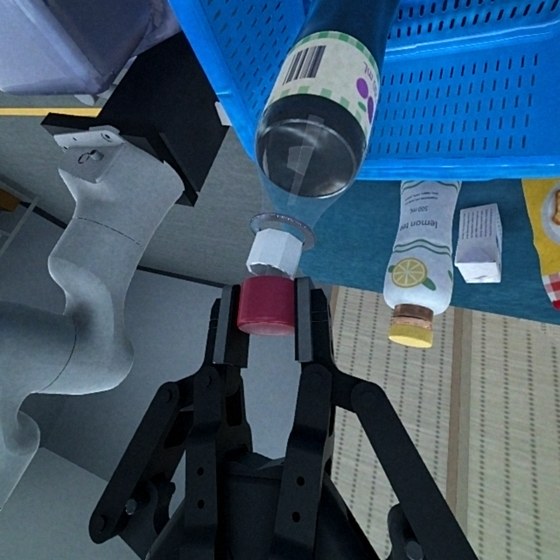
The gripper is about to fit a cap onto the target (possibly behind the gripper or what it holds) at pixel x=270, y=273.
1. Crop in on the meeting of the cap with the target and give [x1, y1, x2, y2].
[230, 250, 340, 360]
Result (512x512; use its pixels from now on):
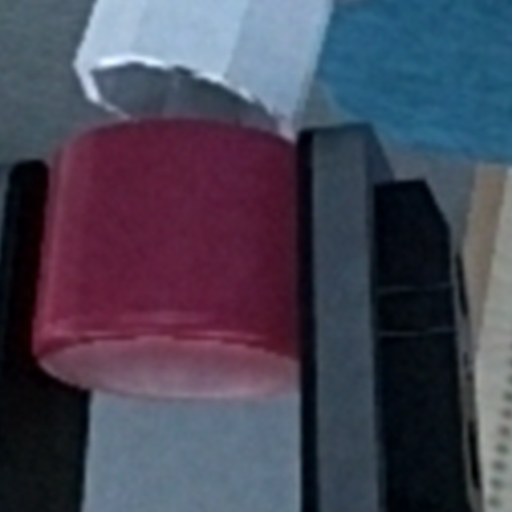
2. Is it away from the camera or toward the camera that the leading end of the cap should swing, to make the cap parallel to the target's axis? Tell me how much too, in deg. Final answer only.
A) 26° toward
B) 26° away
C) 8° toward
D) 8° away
C
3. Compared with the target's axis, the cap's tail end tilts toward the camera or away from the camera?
toward
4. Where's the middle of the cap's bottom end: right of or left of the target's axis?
right
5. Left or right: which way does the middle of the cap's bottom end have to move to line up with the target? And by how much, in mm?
left, 2.6 mm
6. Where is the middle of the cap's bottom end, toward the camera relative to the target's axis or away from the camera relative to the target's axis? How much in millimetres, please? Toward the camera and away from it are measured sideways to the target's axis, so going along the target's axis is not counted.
away, 6.5 mm
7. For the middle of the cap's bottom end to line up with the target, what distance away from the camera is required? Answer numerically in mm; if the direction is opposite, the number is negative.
-6.5
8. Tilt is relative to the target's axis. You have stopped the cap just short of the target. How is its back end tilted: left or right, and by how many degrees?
Right, 13°
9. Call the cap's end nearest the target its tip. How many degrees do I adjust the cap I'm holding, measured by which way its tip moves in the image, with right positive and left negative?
13°
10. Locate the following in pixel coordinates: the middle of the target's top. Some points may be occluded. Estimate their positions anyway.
(186, 108)
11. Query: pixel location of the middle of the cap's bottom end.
(190, 178)
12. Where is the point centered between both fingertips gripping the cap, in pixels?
(188, 233)
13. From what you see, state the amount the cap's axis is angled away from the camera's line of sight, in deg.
67°
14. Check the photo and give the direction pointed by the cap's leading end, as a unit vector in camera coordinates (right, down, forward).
[0.04, -0.91, 0.42]
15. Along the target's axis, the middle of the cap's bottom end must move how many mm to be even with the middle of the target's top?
5.1 mm
